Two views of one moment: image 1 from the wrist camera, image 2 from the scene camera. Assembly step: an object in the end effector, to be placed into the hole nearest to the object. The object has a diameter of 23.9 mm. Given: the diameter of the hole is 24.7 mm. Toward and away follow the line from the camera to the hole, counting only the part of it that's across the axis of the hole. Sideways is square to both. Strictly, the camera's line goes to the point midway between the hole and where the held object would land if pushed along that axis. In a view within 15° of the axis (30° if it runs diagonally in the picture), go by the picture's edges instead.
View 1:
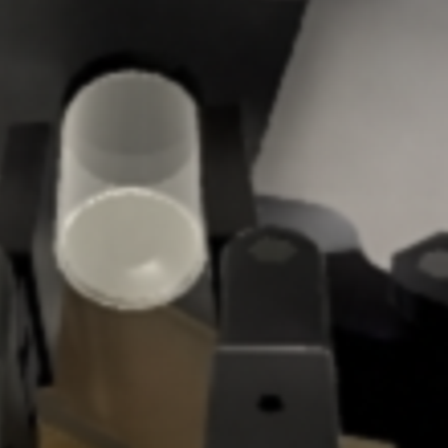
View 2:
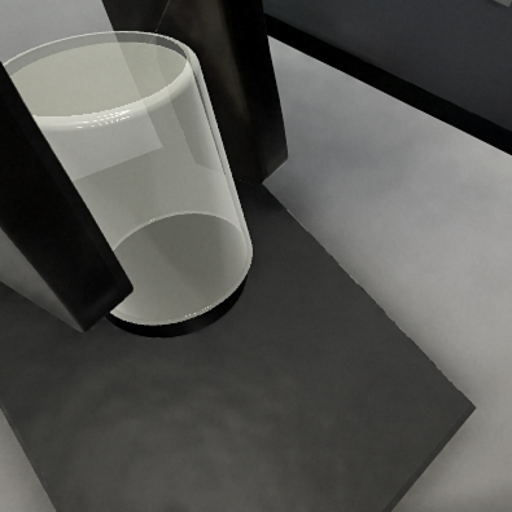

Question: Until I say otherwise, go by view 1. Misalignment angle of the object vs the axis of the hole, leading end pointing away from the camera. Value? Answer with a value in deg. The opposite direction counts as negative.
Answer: 14
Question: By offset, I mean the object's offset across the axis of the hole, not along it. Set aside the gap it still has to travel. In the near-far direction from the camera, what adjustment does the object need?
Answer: Move it nearer the camera.
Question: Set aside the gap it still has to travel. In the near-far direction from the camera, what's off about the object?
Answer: It's too far from the camera.
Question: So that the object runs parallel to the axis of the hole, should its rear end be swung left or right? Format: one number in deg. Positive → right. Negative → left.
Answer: 1
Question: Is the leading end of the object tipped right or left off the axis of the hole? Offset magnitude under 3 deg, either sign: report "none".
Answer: none
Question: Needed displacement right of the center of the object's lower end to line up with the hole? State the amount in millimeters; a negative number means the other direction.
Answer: 0.2
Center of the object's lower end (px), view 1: (132, 132)
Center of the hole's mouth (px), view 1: (133, 105)
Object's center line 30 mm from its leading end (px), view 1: (130, 238)
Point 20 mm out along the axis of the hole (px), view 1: (134, 192)
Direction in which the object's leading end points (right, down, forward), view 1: [0.04, -0.43, 0.90]
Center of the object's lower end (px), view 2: (177, 261)
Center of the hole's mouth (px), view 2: (173, 269)
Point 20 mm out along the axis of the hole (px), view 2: (157, 194)
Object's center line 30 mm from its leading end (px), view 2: (104, 94)
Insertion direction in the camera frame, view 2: [-0.23, 0.59, 0.77]
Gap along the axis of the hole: 4.8 mm
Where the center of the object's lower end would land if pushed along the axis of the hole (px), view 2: (180, 276)
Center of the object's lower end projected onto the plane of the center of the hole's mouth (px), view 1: (132, 113)
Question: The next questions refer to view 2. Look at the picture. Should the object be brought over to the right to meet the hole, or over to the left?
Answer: left
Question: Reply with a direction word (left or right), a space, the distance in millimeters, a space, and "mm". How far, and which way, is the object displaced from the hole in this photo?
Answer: right 0.8 mm
